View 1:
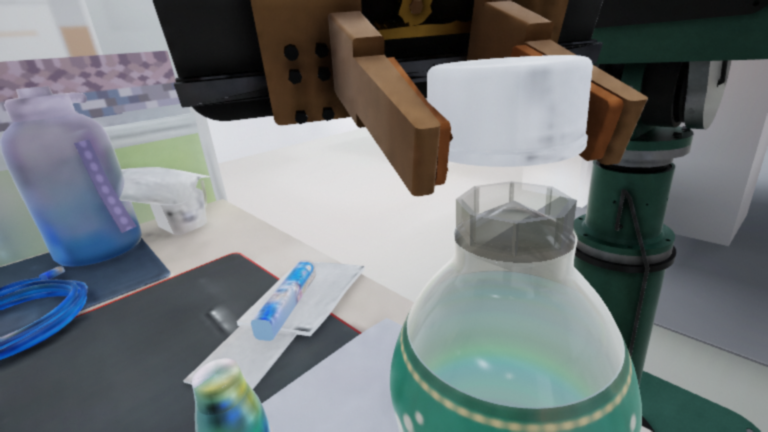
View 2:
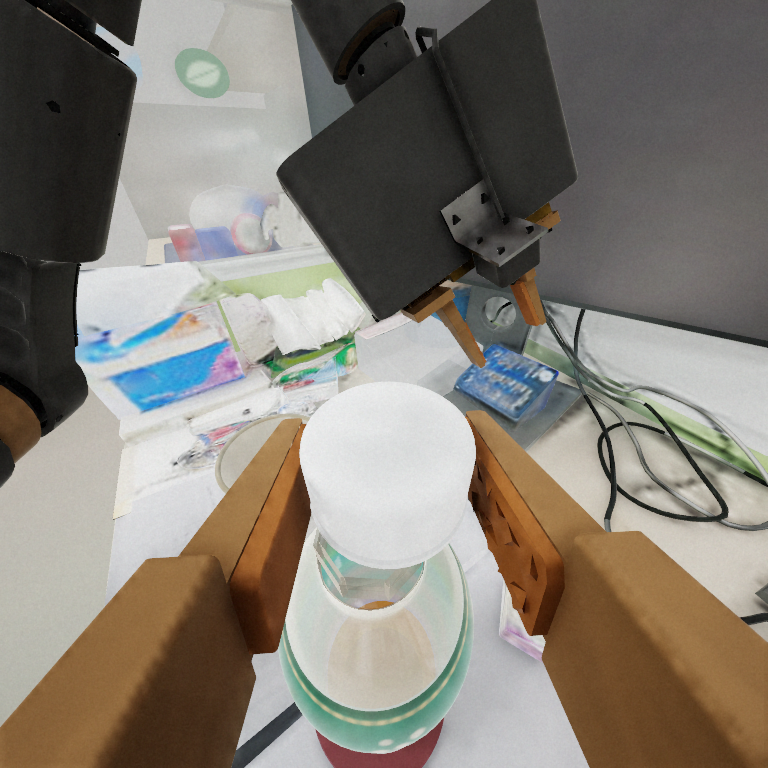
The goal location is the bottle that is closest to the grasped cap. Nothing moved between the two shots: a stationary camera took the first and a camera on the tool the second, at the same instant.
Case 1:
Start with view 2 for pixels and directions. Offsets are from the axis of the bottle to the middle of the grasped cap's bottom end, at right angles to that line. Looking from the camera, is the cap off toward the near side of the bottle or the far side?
Far side
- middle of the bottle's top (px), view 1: x=514, y=199
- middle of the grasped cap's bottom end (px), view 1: x=501, y=146
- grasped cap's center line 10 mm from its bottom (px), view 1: x=504, y=94
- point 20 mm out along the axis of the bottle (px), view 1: x=518, y=106
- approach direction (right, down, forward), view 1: [0.08, 0.92, 0.39]
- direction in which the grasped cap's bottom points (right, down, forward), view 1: [0.07, 0.92, 0.39]
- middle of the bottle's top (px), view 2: x=369, y=525
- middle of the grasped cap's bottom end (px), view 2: x=388, y=486
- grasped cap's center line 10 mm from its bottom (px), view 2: x=387, y=454
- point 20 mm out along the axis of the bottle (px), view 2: x=365, y=471
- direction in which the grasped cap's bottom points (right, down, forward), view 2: [0.02, 0.79, 0.62]
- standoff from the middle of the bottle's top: 12.8 mm
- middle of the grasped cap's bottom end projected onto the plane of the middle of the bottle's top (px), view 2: x=388, y=518
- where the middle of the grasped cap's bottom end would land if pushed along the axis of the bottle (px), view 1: x=499, y=205
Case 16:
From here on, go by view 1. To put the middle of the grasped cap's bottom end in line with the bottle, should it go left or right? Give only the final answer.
right
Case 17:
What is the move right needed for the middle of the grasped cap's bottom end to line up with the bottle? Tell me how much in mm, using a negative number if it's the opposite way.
2.9
